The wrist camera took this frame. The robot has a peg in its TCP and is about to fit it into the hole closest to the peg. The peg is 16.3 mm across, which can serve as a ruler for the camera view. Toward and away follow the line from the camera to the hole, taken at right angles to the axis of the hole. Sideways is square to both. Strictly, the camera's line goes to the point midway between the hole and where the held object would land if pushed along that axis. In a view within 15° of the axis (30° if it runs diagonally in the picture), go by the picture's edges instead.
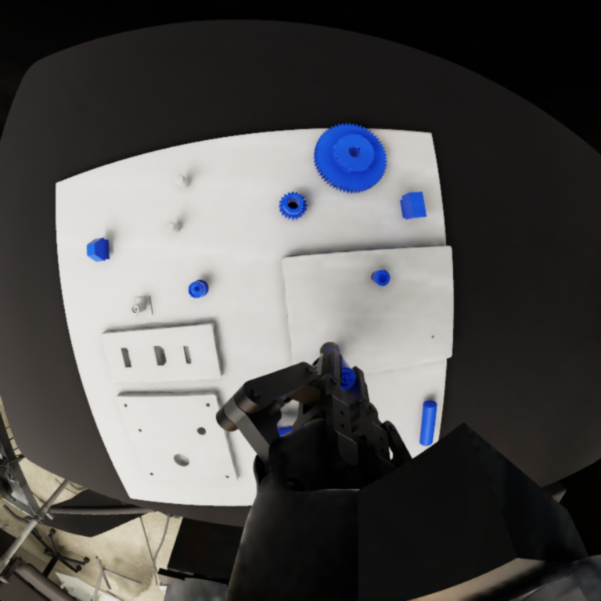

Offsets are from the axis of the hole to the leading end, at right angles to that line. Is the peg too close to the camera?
No.

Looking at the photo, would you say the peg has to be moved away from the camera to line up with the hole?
No

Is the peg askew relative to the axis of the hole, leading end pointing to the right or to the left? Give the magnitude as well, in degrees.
3° left

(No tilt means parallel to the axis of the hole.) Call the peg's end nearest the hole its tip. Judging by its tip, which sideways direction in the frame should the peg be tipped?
Right

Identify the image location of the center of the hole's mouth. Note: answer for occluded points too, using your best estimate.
(329, 351)

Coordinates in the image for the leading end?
(331, 358)

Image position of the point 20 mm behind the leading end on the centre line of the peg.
(336, 365)

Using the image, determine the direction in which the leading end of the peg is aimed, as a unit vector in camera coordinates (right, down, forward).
[-0.09, -0.11, 0.99]

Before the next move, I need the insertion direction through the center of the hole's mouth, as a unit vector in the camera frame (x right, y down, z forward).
[-0.06, -0.15, 0.99]

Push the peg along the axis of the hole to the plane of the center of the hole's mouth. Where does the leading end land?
(330, 357)
